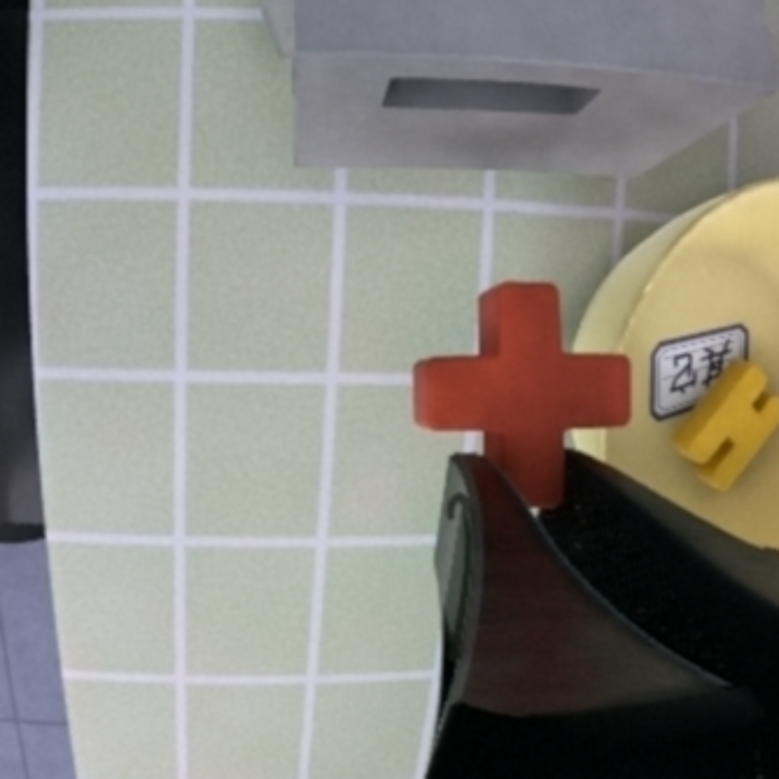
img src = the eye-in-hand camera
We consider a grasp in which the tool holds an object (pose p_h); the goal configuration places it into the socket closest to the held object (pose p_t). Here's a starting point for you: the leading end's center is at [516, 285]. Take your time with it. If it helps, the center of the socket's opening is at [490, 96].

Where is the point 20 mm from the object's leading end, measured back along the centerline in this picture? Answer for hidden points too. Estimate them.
[521, 417]
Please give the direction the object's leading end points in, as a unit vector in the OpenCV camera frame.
[-0.02, -1.00, 0.04]
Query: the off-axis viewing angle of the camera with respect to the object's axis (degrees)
82
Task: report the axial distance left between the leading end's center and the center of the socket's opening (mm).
27
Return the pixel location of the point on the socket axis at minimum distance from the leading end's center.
[501, 278]
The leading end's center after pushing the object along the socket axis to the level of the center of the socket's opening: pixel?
[506, 116]
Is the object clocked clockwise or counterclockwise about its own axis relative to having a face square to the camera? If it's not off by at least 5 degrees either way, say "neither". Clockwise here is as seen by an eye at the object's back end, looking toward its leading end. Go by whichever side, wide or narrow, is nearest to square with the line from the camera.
Clockwise
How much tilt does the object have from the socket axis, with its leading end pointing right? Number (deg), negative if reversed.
-1
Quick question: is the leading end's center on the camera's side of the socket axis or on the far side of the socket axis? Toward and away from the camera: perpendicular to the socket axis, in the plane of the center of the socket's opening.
Far side
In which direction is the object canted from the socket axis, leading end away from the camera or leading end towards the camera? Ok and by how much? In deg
1 degree away
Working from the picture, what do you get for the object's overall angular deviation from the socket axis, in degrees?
1
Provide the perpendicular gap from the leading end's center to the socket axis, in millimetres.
10
